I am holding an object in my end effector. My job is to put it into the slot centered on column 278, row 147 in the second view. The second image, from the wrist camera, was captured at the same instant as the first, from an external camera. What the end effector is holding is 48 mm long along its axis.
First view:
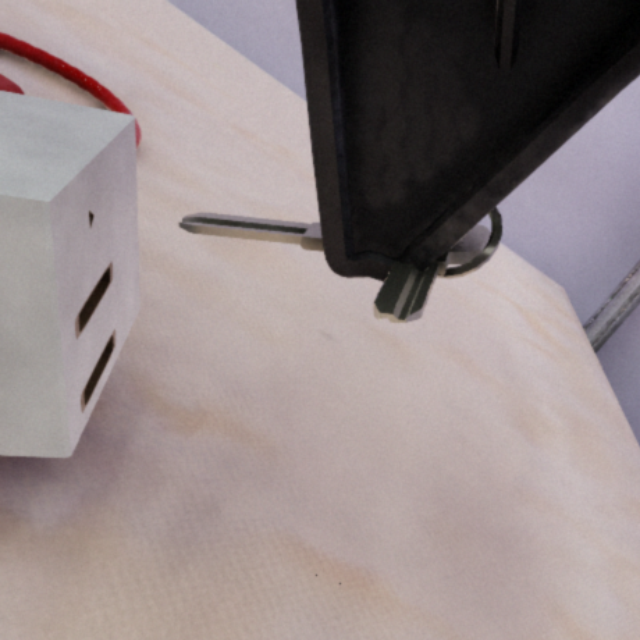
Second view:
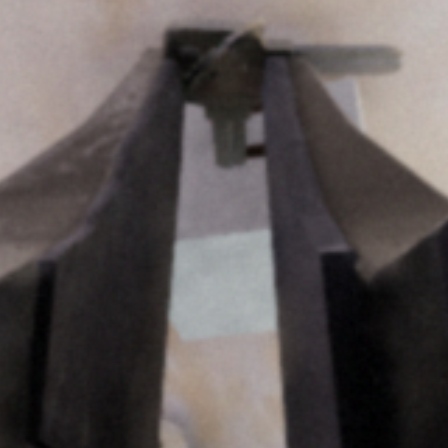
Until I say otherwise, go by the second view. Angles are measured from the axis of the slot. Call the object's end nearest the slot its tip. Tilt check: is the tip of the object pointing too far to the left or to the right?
left
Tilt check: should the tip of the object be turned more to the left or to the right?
right
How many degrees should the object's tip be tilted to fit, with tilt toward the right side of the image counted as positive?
10°
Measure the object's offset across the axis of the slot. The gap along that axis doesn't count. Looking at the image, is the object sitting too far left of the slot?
Yes
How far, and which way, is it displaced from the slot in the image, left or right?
10.1 mm left
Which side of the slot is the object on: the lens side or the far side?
the lens side
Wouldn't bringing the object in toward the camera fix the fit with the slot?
No
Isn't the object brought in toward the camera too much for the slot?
Yes
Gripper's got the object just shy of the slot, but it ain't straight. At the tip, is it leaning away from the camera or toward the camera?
Away
